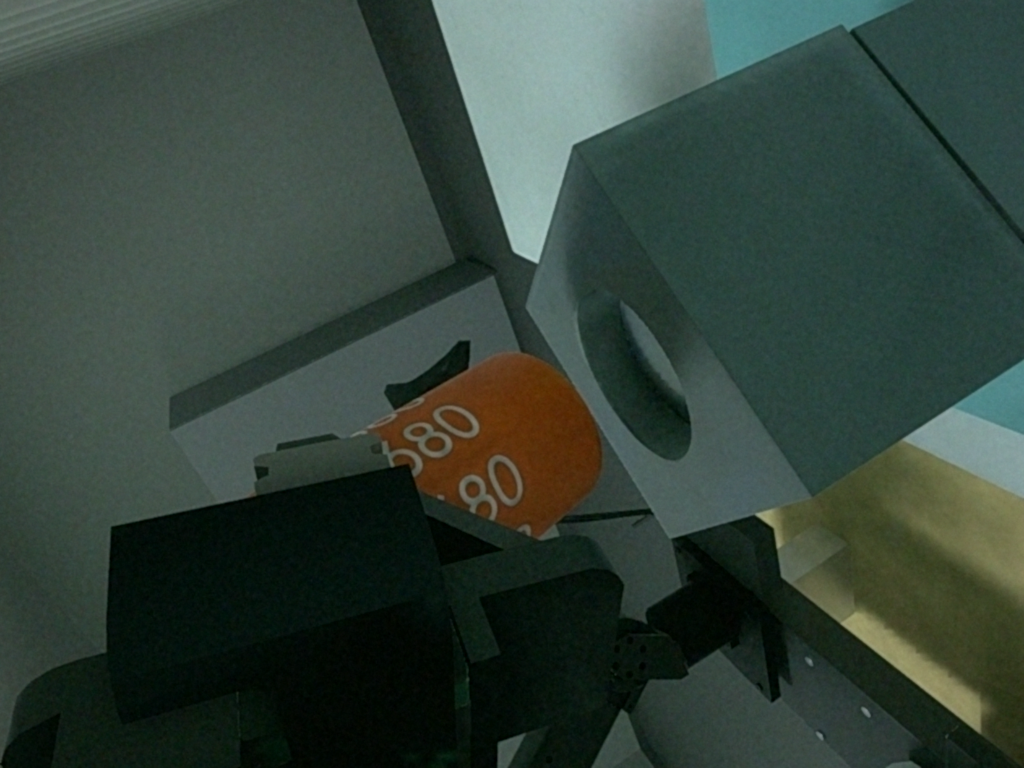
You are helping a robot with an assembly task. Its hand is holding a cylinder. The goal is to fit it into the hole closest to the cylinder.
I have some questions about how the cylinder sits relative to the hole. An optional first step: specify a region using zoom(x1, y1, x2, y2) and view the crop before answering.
zoom(290, 130, 780, 620)
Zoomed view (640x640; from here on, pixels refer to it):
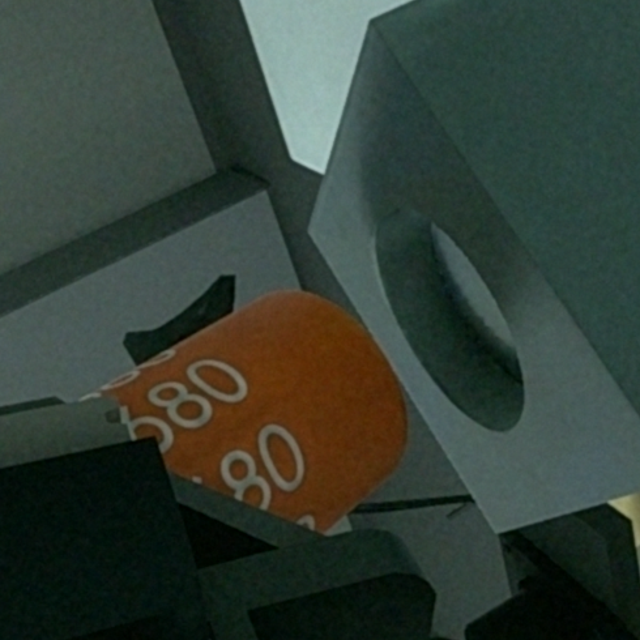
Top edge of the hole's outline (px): (383, 213)
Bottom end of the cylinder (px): (319, 390)
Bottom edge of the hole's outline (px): (505, 430)
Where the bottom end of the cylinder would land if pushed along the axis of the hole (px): (427, 330)
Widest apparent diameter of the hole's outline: 247 px
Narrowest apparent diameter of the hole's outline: 95 px
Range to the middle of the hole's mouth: 19.2 cm
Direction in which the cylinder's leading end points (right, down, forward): [0.65, -0.40, 0.64]
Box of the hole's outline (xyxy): [375, 208, 524, 430]
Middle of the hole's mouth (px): (443, 321)

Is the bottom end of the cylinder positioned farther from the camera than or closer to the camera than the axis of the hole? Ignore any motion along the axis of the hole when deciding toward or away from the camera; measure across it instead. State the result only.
Farther

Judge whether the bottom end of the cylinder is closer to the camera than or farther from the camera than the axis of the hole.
Farther

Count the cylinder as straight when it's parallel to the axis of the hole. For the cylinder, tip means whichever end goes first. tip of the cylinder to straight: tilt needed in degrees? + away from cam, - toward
-26°

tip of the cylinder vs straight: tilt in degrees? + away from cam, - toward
+26°
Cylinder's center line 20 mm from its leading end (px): (255, 435)
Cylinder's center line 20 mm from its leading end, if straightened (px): (236, 435)
